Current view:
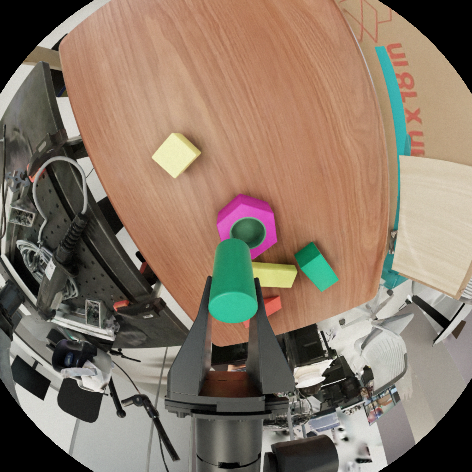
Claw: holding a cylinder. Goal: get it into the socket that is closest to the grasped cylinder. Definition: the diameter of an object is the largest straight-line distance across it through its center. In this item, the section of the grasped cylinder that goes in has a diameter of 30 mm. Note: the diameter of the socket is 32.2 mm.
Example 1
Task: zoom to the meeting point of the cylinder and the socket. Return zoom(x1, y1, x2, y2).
zoom(150, 190, 300, 340)
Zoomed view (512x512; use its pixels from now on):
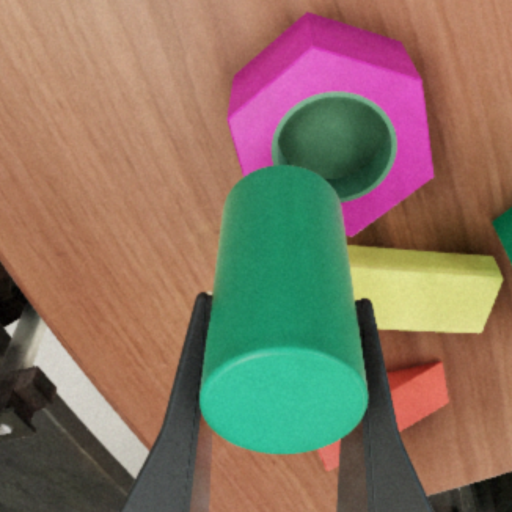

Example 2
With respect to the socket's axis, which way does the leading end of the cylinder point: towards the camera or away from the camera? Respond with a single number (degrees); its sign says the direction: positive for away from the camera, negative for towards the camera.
1

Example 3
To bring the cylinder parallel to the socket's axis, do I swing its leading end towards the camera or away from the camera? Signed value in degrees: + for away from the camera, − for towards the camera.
-1

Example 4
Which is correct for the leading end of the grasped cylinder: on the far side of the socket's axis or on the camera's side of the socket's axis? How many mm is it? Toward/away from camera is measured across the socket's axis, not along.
4 mm to the far side

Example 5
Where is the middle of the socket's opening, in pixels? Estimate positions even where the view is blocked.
(334, 150)

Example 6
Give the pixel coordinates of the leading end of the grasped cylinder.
(282, 215)

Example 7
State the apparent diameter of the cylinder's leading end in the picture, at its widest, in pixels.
119

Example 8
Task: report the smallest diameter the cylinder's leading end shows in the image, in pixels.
99

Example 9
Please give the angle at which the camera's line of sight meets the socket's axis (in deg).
29

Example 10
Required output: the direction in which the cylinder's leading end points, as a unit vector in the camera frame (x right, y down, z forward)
[-0.02, -0.47, 0.88]

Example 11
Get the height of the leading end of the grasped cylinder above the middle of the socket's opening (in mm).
24

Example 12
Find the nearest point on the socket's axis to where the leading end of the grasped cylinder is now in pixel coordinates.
(342, 195)

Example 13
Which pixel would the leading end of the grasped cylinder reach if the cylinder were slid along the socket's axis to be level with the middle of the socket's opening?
(281, 168)
